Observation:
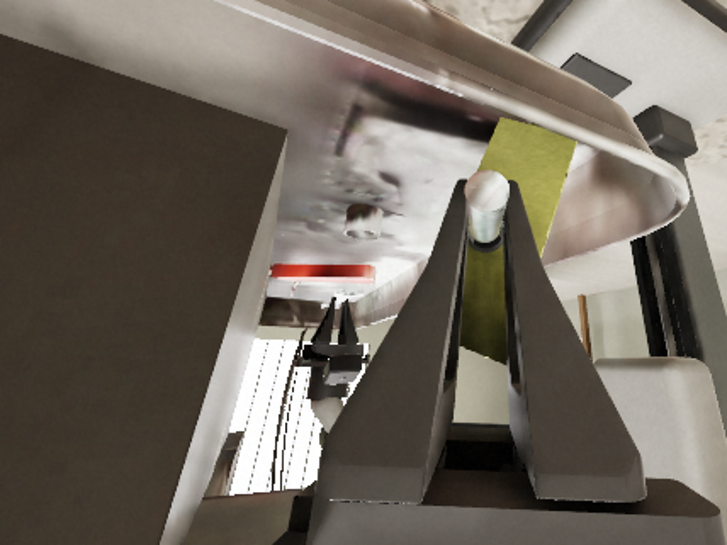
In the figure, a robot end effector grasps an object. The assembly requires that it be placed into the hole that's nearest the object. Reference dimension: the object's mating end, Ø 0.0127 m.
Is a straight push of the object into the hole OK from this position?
Not yet. Swing the object's rear end 4° left and 4° farther from the camera, pivoting on its leading end. Then push it straight in.
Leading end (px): (484, 228)
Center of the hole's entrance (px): (485, 231)
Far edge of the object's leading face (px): (482, 214)
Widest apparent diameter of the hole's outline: 35 px
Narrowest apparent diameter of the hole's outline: 32 px
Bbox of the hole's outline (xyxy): [468, 215, 503, 248]
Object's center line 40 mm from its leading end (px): (487, 190)
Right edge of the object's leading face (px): (499, 226)
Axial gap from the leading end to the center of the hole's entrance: 3 mm
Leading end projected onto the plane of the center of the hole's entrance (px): (485, 231)
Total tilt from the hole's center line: 6°
